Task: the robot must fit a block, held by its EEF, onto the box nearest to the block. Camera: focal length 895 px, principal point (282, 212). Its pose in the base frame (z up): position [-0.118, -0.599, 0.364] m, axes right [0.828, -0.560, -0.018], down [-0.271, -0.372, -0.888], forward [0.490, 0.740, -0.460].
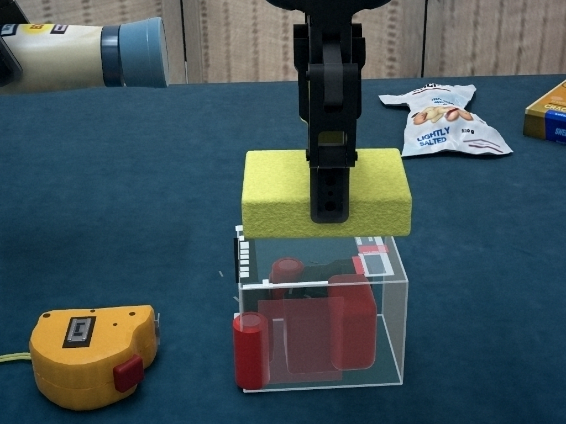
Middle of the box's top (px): (316, 251)
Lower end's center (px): (324, 210)
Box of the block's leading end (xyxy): [243, 184, 409, 240]
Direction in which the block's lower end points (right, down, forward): [0.02, 0.88, 0.48]
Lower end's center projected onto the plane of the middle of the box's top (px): (324, 251)
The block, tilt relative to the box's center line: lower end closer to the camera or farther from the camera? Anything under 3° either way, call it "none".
none
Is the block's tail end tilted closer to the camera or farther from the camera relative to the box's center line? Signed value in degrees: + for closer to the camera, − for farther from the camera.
1.0
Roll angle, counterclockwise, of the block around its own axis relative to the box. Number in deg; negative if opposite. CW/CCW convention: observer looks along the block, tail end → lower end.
-3.7
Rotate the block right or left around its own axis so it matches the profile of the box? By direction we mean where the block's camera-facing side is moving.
Right
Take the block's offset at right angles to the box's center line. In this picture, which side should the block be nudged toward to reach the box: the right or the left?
It should be nudged toward the left.
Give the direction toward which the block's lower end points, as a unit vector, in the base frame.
[0.01, 0.01, -1.00]
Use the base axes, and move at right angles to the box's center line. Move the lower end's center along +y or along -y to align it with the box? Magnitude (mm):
+y, 3.8 mm
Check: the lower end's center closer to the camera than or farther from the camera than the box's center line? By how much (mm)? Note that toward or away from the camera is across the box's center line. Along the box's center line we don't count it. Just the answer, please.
Closer, 0.9 mm
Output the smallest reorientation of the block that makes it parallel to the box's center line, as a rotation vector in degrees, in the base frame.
[-1, 1, 0]
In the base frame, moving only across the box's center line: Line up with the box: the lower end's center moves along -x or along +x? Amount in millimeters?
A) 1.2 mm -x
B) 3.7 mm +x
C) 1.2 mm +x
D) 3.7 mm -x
D
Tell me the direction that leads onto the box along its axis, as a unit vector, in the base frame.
[0.00, 0.00, -1.00]
